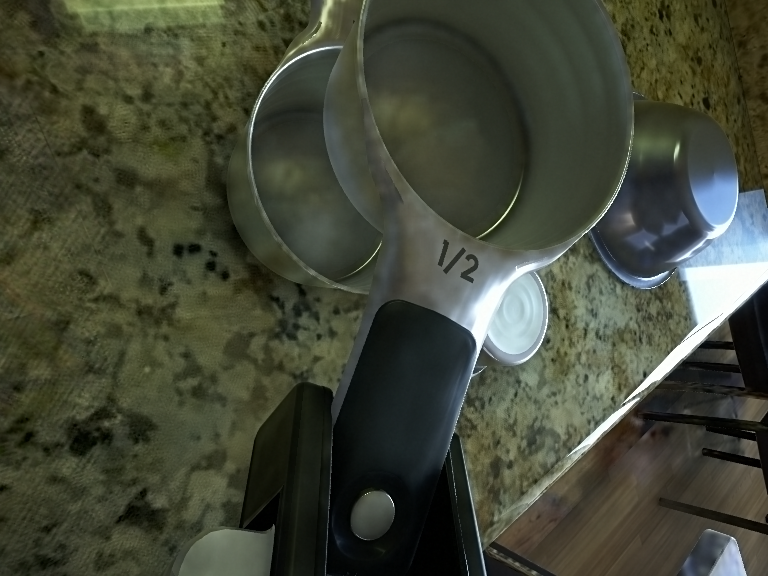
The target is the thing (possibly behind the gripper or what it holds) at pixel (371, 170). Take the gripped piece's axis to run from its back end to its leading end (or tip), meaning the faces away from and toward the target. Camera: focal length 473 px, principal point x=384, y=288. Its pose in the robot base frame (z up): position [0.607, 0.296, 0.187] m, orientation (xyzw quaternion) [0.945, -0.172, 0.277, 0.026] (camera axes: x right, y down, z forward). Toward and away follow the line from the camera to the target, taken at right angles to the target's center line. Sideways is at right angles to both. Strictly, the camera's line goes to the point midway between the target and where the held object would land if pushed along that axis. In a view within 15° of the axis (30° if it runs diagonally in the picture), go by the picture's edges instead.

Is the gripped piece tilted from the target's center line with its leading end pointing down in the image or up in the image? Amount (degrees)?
4° down

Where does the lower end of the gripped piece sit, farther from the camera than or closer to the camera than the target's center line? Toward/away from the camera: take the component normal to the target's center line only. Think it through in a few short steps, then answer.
Leading end at x=434, y=137, target at x=371, y=170
Gap along the axis ≈ 37.1 mm
Pushed straight in, it lands at x=367, y=171
Its miss has a component of 3.4 px closer to the camera
Scale that way ≈ 2.38 px/mm
Offset = 3.4 / 2.38 = 1.4 mm
So: Closer

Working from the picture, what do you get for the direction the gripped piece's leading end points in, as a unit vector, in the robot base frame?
[0.14, -0.04, -0.99]

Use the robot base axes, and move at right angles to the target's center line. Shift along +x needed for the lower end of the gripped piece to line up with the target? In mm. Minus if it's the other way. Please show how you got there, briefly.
Move down in the image ≈ 0.1 mm, along [0.17, -0.99, 0.00]
Move farther from the camera ≈ 1.4 mm, along [0.99, 0.17, 0.00]
x: 0.1 × 0.17 + 1.4 × 0.99 = 1.4 mm
So: 1.4

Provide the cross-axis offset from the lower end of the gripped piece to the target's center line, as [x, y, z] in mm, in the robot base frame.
[1.4, 0.1, 0.0]

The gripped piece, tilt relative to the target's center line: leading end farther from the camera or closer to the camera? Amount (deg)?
8° farther

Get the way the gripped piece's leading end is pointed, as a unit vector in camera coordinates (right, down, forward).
[-0.40, 0.03, 0.91]

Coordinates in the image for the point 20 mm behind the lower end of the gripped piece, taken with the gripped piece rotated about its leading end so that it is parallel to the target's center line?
x=485, y=112
